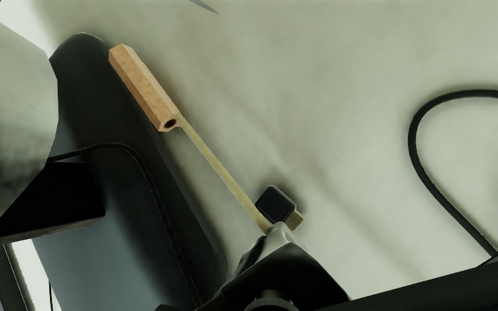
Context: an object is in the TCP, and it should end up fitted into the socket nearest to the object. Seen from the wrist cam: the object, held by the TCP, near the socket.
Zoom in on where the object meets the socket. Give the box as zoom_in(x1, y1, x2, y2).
zoom_in(140, 70, 240, 170)
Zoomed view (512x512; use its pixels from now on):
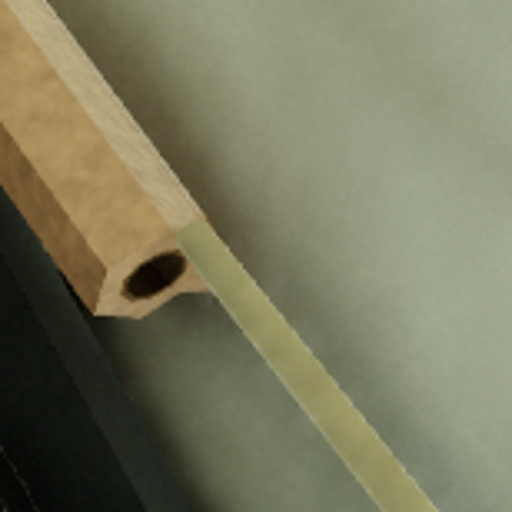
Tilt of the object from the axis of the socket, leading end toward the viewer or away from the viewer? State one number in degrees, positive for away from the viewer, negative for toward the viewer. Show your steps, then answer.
Leading end at x=191, y=233
30 mm back along its center line: x=339, y=422
If it were straight, that would be at x=339, y=434
The difference has a component of 8.6 px toward the viewer
At about 2.87 px/mm, that's 8.6 / 2.87 = 3.0 mm
Its rear end leans asin(3.0 / 30) = 6° that way, so its leading end points away from the viewer
Final answer: 6
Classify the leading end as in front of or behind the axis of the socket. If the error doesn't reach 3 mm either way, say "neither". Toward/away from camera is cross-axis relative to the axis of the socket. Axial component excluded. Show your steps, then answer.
Leading end at x=191, y=233, socket at x=155, y=275
Gap along the axis ≈ 0.7 mm
Pushed straight in, it lands at x=188, y=229
Its miss has a component of 20.3 px toward the viewer
Scale that way ≈ 4.11 px/mm
Offset = 20.3 / 4.11 = 4.9 mm
Final answer: in front
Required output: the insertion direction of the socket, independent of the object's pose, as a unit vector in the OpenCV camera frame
[-0.60, -0.77, 0.22]
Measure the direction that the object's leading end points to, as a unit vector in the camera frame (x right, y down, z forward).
[-0.62, -0.73, 0.31]
